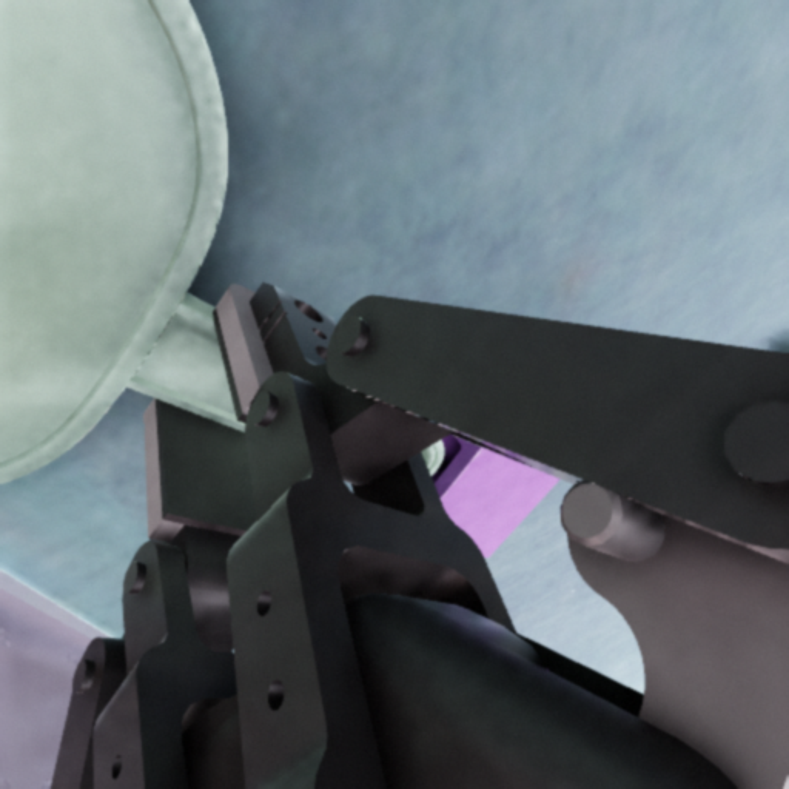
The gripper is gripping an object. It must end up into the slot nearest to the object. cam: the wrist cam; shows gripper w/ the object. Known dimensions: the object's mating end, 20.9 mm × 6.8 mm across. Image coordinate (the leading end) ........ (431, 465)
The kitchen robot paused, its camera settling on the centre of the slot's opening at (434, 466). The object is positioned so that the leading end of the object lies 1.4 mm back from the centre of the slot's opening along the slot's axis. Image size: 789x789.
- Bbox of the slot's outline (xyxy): [408, 428, 462, 503]
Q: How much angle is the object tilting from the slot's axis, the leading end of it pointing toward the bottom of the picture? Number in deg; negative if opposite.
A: +12
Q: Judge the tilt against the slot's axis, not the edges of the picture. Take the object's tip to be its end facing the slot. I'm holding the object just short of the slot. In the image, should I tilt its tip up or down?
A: Up
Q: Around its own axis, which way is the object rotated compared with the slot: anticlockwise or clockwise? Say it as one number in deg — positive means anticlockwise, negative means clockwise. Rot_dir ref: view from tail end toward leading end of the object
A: +1
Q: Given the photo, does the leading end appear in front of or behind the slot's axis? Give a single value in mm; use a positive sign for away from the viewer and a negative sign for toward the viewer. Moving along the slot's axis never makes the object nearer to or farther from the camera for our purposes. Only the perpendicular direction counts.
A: -0.5
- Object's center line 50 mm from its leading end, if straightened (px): (264, 438)
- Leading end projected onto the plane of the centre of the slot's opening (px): (435, 465)
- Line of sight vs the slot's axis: 47°
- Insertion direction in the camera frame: [0.77, 0.19, 0.61]
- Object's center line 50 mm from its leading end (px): (275, 393)
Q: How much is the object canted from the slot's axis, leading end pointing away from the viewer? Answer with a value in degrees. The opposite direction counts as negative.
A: -1
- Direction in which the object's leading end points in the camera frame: [0.74, 0.39, 0.56]
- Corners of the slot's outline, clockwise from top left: (450, 428), (462, 447), (419, 503), (408, 483)
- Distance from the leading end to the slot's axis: 0.5 mm
